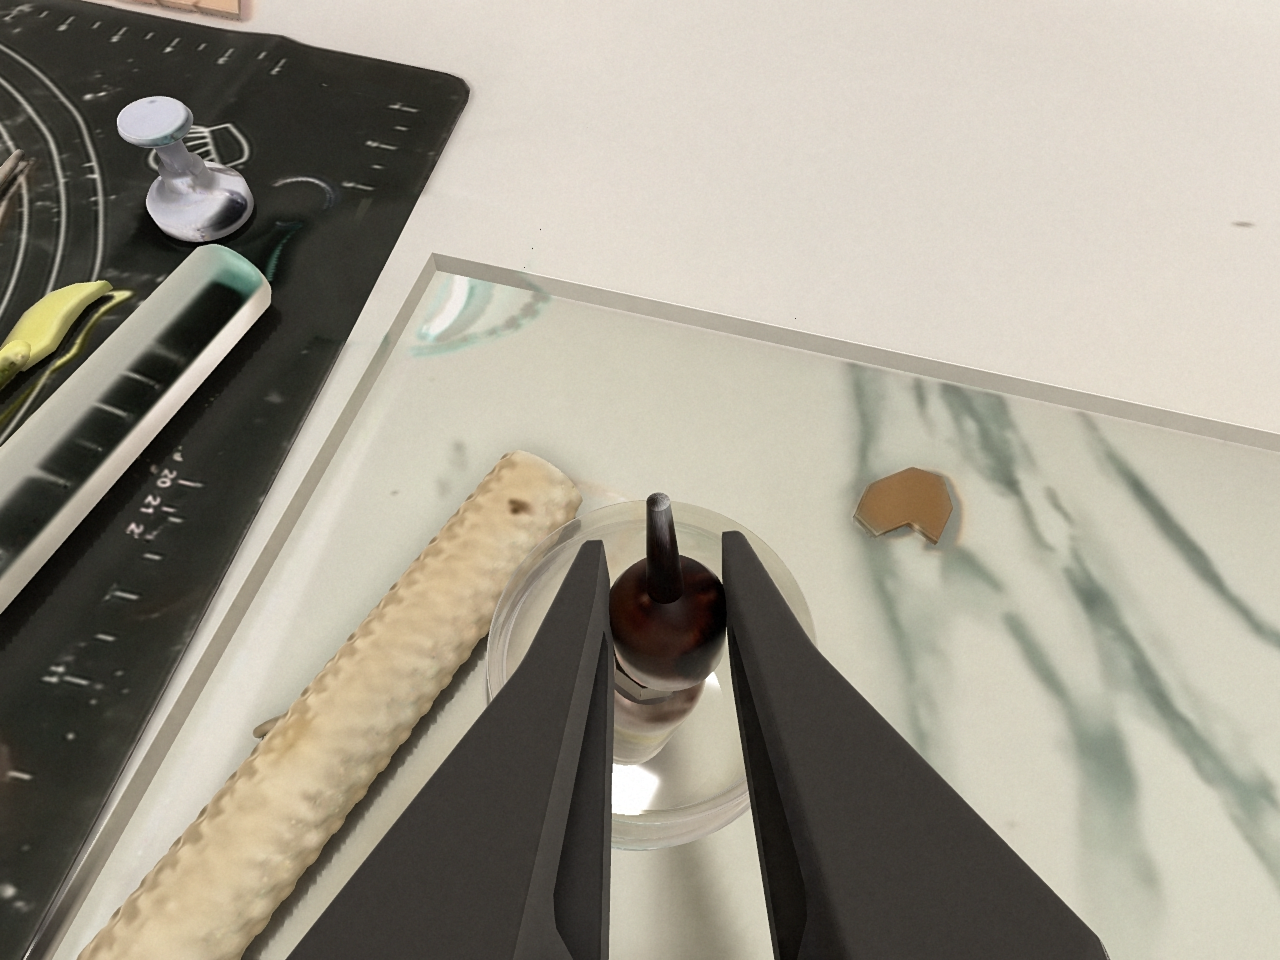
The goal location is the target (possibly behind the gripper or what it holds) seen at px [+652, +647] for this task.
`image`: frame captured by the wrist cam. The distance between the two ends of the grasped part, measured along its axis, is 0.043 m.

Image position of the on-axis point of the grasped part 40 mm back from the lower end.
(658, 511)
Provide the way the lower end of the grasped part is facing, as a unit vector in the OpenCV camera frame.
[0.07, 0.63, 0.77]
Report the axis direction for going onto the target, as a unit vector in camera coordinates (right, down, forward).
[-0.07, 0.47, 0.88]
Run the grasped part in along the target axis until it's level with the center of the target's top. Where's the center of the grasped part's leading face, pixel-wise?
(667, 648)
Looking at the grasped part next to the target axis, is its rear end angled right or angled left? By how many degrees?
left, 11°
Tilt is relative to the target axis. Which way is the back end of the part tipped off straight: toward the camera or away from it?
The back end is tipped away from the camera.
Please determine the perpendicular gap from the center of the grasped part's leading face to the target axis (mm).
3 mm
